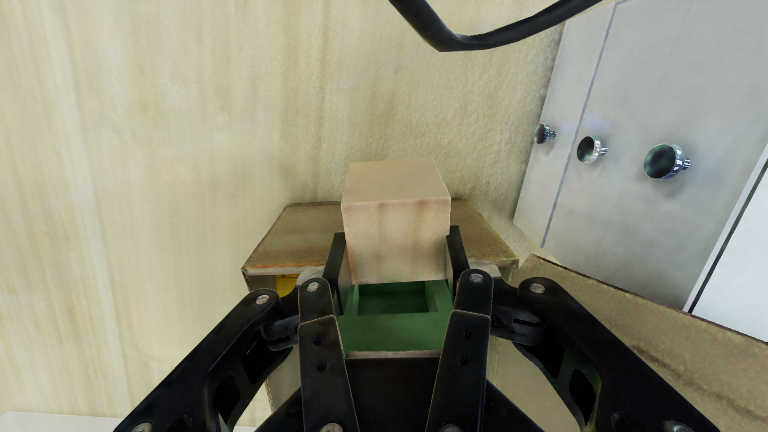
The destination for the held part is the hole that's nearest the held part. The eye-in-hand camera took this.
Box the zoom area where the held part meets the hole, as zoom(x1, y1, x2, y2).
zoom(280, 182, 530, 432)
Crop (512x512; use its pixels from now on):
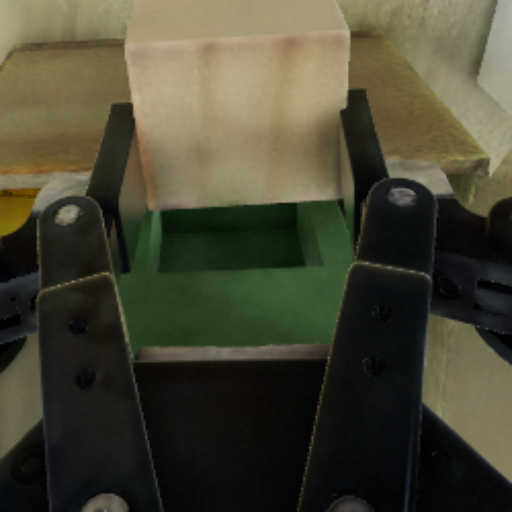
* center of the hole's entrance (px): (230, 215)
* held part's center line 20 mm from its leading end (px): (236, 82)
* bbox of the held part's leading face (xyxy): [147, 91, 343, 212]
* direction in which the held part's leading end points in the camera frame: [0.06, 0.87, 0.49]
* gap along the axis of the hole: 30.7 mm
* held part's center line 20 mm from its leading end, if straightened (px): (237, 77)
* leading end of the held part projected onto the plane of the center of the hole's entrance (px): (241, 237)

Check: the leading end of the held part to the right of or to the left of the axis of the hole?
right

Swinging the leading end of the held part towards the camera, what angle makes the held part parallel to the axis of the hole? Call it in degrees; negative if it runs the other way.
+8

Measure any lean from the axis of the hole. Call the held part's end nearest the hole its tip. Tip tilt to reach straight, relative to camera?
8° toward the camera.

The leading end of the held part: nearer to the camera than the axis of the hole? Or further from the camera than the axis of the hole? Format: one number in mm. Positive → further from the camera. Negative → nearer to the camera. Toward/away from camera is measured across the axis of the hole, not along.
-11.7

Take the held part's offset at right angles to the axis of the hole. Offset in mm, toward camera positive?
11.7 mm
